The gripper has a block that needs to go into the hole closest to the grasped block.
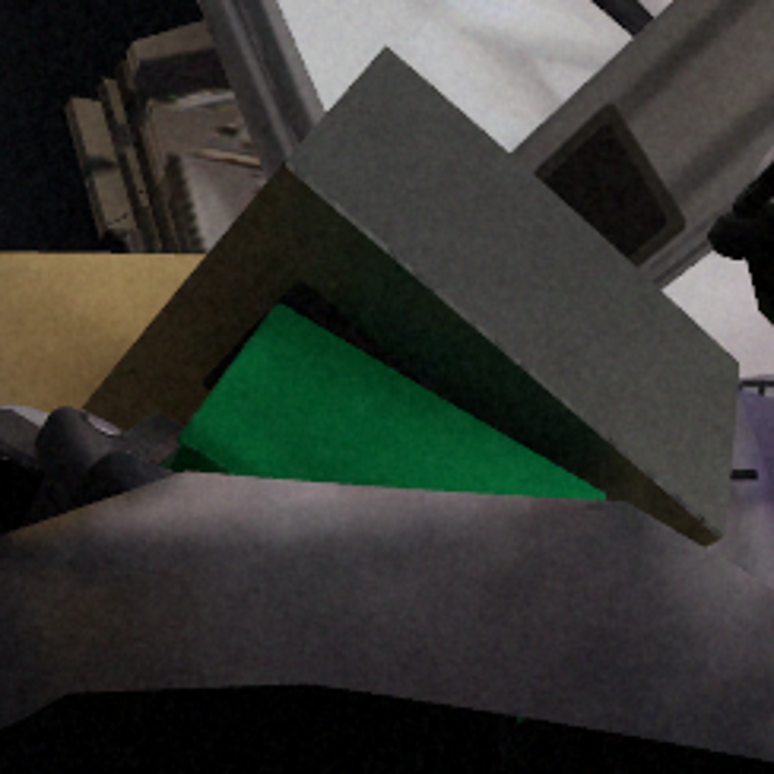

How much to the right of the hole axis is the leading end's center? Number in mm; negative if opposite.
2.3

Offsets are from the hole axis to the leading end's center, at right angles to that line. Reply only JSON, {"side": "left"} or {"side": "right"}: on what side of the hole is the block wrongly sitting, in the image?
{"side": "right"}

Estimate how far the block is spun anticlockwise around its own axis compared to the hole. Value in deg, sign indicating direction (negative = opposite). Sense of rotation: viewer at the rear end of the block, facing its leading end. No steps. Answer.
12

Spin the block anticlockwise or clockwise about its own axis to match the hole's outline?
Clockwise

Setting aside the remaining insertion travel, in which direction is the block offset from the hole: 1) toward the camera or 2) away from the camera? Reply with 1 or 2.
1

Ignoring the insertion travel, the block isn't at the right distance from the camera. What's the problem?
It's too close to the camera.

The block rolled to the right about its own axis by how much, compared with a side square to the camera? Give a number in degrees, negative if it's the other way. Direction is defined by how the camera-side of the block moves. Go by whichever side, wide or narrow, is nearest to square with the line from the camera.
8

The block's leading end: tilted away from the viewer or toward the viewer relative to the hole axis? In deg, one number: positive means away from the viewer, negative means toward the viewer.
3
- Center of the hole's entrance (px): (392, 452)
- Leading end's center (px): (403, 458)
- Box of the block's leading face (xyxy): [214, 300, 608, 597]
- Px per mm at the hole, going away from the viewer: 4.2
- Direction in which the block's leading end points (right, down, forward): [0.29, -0.49, 0.82]
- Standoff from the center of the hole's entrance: 2.5 mm
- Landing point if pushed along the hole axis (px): (407, 449)
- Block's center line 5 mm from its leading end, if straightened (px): (395, 478)
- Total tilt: 3°
